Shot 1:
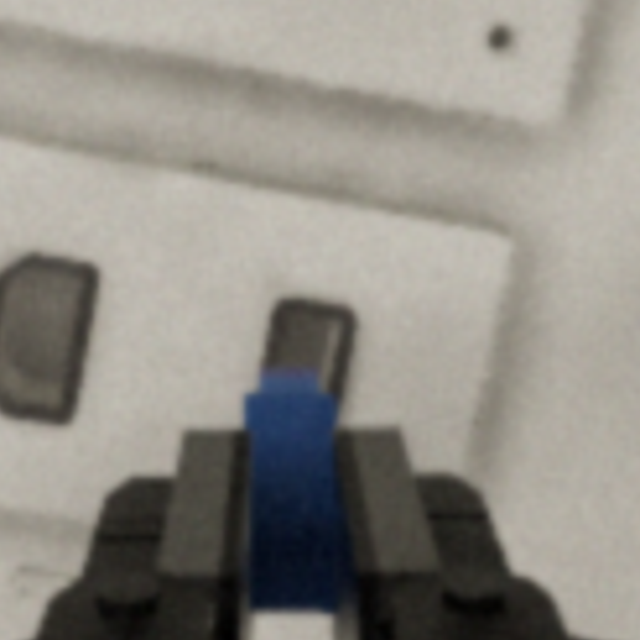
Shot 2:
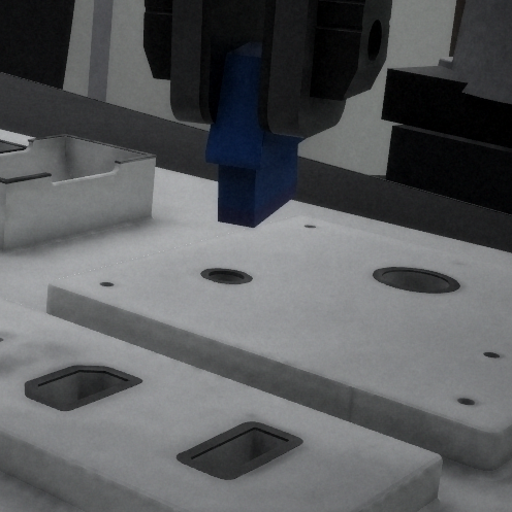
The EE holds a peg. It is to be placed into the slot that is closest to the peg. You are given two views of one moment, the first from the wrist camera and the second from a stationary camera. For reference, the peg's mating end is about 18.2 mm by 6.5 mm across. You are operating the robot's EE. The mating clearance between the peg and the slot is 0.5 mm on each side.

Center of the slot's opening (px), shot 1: (301, 385)
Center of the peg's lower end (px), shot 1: (288, 443)
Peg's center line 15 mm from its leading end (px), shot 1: (290, 508)
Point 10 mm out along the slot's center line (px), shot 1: (305, 407)
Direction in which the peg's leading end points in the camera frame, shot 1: [-0.03, -0.31, 0.95]
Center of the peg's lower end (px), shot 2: (258, 208)
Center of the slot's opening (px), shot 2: (240, 449)
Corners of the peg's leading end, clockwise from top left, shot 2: (217, 221), (261, 189), (296, 194), (254, 228)
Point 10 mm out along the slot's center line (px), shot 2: (246, 393)
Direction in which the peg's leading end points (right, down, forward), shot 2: [0.02, 0.94, 0.34]
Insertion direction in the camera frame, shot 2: [-0.07, 0.97, 0.25]
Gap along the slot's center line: 40.3 mm
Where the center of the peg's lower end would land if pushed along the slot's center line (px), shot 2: (234, 433)
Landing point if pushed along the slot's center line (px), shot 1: (276, 347)
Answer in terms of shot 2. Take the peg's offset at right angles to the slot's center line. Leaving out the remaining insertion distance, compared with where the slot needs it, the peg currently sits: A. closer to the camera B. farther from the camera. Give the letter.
B
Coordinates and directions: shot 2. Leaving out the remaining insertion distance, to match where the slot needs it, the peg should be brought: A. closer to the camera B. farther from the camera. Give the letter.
A
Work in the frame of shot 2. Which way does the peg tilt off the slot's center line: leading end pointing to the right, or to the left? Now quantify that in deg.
Right, 4°
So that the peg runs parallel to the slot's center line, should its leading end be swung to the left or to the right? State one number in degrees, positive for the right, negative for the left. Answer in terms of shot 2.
-4
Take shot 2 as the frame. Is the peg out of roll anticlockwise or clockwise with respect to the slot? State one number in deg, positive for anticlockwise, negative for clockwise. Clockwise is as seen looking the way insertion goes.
11
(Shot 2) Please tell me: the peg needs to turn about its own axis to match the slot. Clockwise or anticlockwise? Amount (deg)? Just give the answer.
Clockwise, 11°
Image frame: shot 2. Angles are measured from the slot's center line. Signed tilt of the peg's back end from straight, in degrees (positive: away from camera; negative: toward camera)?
-6°
